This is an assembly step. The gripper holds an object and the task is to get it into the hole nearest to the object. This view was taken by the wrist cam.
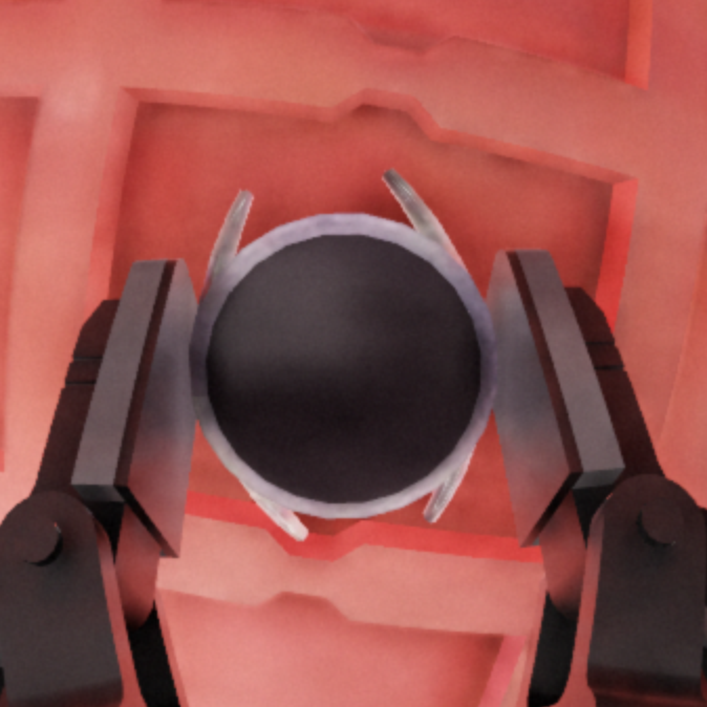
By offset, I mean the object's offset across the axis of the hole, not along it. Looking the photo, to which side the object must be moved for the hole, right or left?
Right

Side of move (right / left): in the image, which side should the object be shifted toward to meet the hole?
Right

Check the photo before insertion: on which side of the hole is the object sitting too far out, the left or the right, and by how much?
The left, 1.1 mm

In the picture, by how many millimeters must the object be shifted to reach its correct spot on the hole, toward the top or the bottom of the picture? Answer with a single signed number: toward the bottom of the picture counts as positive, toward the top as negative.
-4.1 mm

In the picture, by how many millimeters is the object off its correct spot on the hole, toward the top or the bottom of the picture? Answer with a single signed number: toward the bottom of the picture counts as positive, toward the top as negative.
+4.1 mm

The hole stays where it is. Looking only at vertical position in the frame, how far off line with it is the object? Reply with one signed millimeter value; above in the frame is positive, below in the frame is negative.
-4.1 mm
